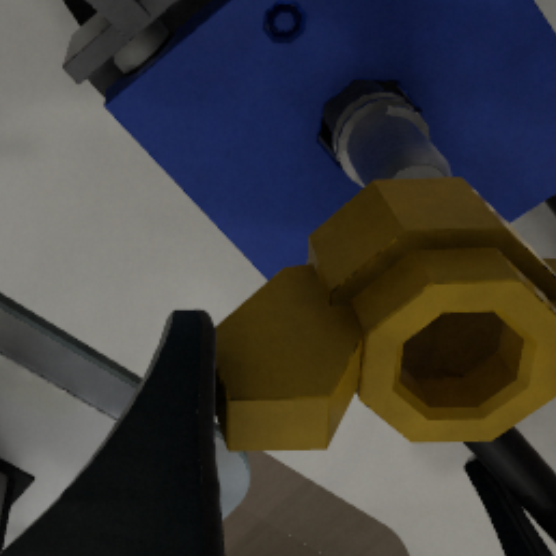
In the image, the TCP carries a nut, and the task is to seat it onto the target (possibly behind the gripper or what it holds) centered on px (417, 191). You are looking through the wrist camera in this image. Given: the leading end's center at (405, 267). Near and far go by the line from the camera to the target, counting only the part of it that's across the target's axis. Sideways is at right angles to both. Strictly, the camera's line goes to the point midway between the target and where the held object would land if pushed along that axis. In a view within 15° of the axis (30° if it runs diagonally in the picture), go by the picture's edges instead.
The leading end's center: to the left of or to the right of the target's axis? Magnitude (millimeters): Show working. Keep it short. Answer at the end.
Leading end at (405, 267), target at (417, 191)
Gap along the axis ≈ 22.6 mm
Pushed straight on, it lands at (370, 207)
Its miss has a component of 47.4 px to the left
Scale that way ≈ 5.28 px/mm
Offset = 47.4 / 5.28 = 9.0 mm
=> 9.0 mm left

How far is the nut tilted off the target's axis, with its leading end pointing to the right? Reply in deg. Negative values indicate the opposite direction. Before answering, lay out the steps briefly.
Leading end at (405, 267)
30 mm back along its center line: (471, 380)
If it were straight, that would be at (473, 381)
The difference has a component of 0.9 px to the left
At about 7.54 px/mm, that's 0.9 / 7.54 = 0.1 mm
Its back end leans asin(0.1 / 30) = 0° that way
=> 0
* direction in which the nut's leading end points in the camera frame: [0.03, -0.41, 0.91]
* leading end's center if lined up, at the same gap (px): (459, 249)
